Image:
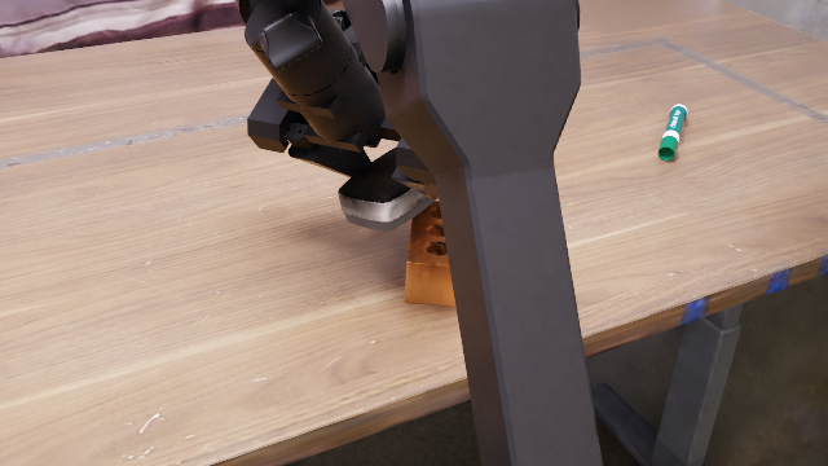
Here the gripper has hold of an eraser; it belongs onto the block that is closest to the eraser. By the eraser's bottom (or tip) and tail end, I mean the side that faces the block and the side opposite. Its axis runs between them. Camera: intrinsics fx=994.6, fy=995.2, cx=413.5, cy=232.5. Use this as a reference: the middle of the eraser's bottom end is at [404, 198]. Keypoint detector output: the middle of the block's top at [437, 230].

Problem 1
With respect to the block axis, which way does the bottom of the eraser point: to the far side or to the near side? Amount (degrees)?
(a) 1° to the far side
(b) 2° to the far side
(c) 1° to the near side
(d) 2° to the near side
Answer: d

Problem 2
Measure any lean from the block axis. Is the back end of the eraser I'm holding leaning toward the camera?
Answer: No.

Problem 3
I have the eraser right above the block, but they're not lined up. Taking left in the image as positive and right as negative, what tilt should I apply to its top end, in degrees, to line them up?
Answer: -10°

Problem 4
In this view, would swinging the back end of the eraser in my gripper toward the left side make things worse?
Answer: Yes

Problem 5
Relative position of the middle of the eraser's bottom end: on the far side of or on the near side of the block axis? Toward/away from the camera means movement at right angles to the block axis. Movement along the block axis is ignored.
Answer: far side

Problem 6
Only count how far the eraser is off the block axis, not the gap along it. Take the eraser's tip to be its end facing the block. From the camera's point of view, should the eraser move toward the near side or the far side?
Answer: Toward the near side.

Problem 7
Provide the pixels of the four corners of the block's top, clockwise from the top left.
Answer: [414, 198], [466, 202], [464, 266], [406, 261]

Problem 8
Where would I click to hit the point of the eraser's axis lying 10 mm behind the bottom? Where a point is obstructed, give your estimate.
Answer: [402, 187]

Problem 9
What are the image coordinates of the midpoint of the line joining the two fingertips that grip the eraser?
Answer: [401, 187]

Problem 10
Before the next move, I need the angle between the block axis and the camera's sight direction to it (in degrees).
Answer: 59°

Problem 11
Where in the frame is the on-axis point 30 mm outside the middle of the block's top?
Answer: [440, 198]

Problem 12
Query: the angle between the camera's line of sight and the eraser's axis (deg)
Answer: 63°
